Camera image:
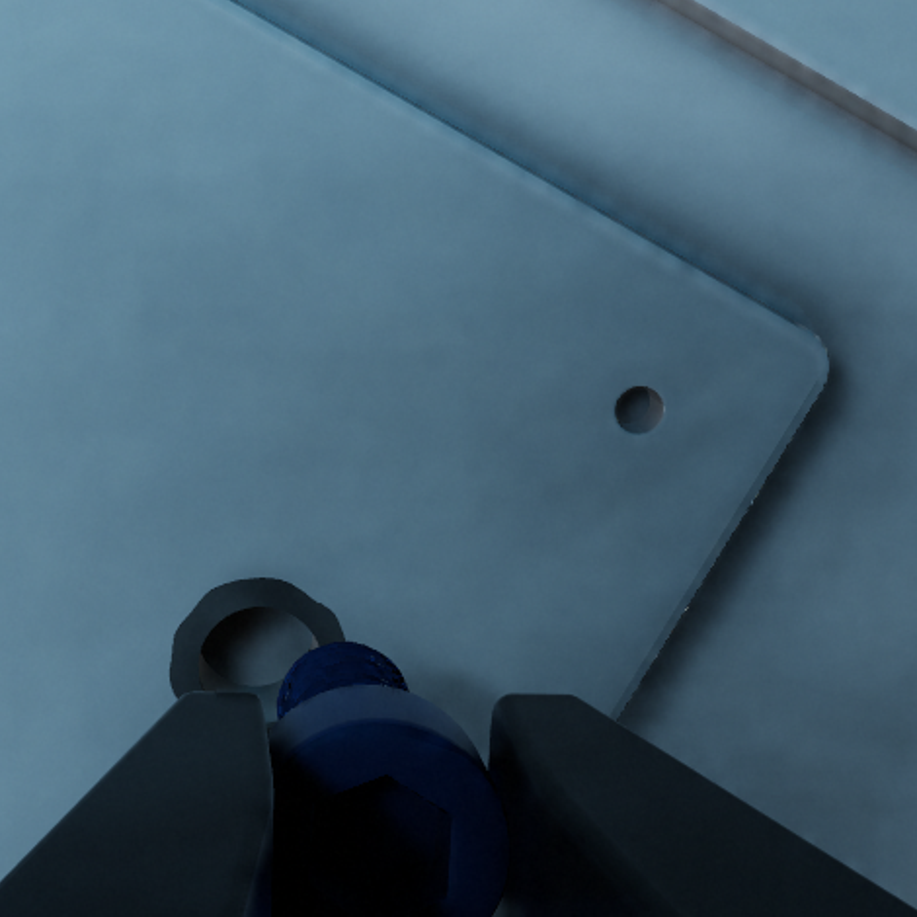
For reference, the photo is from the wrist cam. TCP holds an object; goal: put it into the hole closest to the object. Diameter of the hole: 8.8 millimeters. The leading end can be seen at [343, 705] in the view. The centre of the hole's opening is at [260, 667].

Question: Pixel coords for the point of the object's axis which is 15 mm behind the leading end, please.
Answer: [361, 769]
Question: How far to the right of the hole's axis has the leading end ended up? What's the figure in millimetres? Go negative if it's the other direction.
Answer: +4.8
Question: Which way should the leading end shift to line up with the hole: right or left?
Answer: Left
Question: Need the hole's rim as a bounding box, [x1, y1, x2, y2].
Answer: [198, 607, 322, 726]
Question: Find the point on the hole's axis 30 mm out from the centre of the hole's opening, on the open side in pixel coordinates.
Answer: [284, 820]
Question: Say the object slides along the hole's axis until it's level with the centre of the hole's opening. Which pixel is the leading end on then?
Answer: [320, 623]
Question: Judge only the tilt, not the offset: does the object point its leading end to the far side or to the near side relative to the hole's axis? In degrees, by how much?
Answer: Far side, 5°
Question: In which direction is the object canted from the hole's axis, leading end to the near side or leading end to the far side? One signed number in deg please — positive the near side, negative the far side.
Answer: -5
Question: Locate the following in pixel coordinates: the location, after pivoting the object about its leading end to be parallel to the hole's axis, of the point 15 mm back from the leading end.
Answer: [366, 789]
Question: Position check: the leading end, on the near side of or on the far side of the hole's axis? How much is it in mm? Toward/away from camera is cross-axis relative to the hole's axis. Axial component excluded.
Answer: Near side, 2.2 mm
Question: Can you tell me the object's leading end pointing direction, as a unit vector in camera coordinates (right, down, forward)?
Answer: [0.03, -0.07, 1.00]
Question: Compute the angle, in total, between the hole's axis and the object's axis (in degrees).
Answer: 5°
